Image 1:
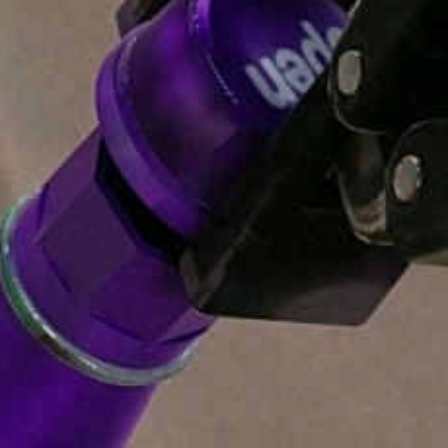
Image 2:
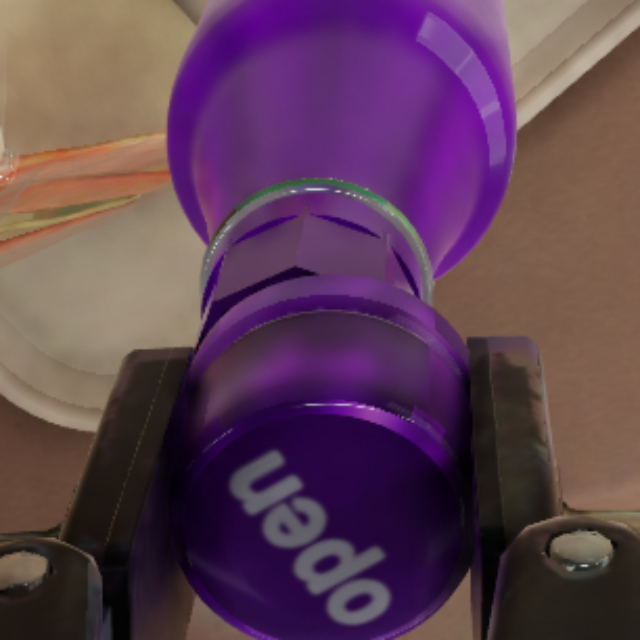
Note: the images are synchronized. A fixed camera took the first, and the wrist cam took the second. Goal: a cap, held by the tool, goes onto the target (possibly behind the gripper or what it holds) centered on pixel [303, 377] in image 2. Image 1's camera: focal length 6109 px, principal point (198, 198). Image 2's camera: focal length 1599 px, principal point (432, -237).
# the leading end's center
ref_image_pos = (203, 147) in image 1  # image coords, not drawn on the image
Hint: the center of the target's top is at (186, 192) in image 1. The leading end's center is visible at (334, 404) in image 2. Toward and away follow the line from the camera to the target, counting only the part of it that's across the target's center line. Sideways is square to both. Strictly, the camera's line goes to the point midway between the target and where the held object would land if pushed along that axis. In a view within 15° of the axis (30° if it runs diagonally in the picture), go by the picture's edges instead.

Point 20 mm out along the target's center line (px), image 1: (282, 90)
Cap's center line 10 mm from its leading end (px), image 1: (258, 97)
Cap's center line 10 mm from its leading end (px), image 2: (328, 474)
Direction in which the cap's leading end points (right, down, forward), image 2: [-0.01, -0.26, 0.96]
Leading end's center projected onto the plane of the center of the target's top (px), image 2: (336, 382)
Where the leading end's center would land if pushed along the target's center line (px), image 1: (184, 168)
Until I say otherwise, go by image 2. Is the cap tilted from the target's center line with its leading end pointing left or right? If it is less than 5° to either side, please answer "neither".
neither
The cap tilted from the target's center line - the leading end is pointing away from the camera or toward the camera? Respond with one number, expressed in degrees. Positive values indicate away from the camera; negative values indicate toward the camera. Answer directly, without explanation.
-6
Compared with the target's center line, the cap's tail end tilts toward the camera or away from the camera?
Away
